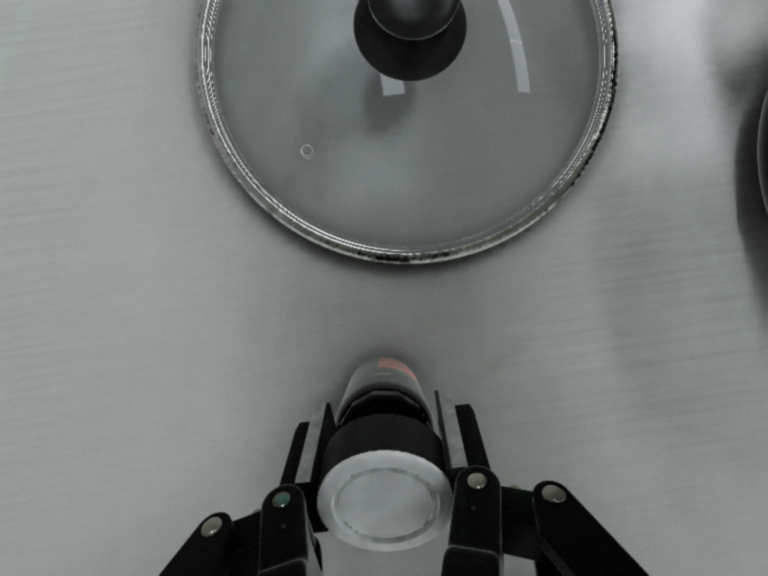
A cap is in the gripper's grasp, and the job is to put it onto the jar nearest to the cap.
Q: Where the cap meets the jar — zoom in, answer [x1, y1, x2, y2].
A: [280, 330, 490, 540]
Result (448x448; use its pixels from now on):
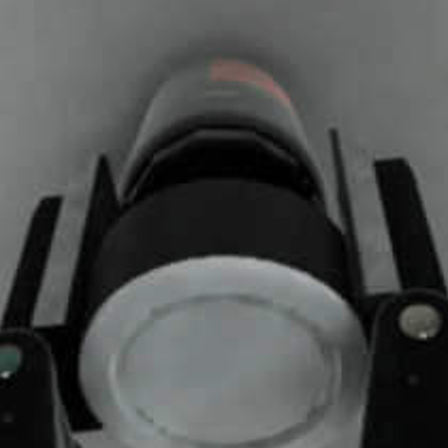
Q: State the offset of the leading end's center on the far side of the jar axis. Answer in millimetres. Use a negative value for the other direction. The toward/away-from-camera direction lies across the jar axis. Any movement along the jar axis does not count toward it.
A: +2
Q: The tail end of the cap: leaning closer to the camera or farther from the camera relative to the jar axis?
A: farther
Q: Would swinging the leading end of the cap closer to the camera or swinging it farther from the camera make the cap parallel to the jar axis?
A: farther
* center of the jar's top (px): (223, 238)
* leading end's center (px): (225, 281)
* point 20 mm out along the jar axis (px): (224, 285)
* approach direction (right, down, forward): [-0.01, 0.03, 1.00]
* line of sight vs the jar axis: 19°
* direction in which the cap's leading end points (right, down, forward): [0.00, -0.40, 0.92]
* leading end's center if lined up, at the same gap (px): (224, 271)
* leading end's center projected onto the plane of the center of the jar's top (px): (224, 248)
